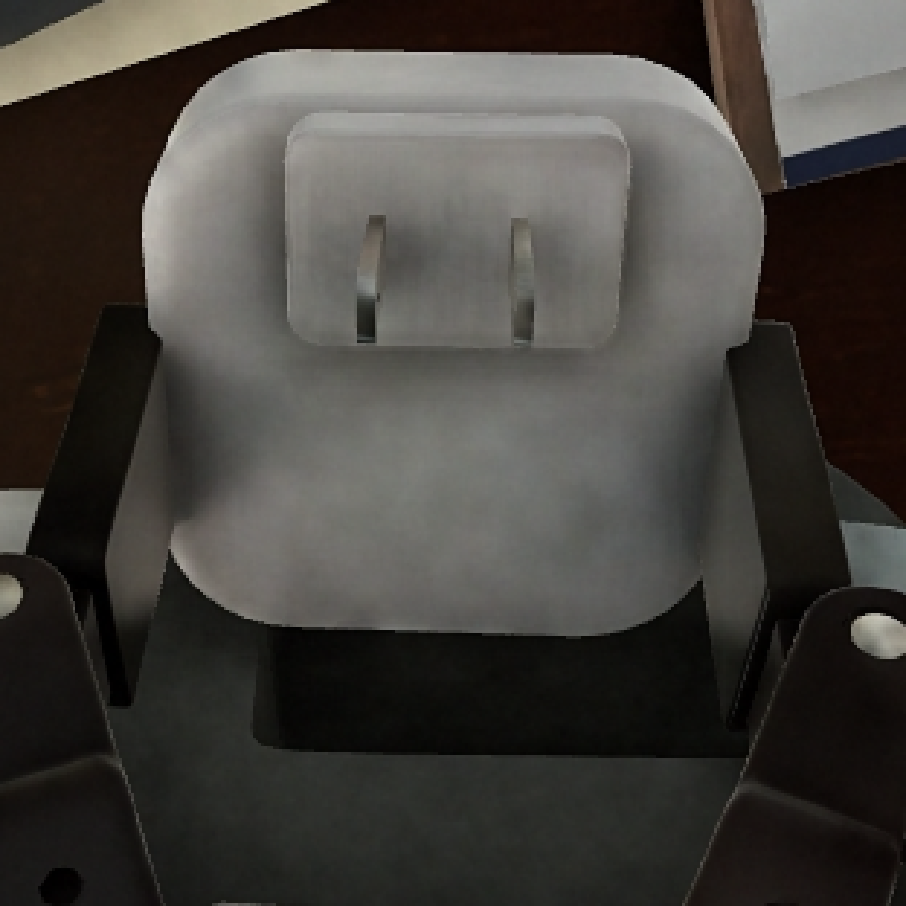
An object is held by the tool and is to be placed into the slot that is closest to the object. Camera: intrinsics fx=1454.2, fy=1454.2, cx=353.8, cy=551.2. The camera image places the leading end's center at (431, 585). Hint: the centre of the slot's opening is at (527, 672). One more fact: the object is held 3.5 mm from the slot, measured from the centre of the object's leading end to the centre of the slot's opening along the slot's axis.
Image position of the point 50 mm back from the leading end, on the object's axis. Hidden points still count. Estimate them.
(450, 174)
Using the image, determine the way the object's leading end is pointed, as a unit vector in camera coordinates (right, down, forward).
[0.00, 0.82, 0.58]
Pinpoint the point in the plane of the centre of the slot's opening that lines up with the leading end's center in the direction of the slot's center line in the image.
(431, 604)
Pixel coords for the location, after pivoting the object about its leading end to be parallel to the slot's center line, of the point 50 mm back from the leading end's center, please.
(432, 226)
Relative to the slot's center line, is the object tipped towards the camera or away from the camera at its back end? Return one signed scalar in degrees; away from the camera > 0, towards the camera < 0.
12
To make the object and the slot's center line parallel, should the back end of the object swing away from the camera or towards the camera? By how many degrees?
Towards, 12 deg
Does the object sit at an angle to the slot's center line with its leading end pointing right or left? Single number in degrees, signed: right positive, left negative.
-1
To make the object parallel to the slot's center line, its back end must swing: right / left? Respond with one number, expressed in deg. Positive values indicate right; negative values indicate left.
-1
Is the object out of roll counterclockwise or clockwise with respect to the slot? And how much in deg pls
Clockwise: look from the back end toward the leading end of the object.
0 deg
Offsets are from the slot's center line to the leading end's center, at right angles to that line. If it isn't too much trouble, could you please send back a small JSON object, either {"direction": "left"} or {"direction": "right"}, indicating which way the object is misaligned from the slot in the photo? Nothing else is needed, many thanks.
{"direction": "left"}
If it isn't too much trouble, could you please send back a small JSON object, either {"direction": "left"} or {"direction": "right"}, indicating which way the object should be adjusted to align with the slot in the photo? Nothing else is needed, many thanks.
{"direction": "right"}
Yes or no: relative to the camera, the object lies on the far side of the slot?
Yes
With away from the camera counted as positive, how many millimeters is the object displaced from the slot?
10 mm
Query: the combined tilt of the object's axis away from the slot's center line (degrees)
12 deg
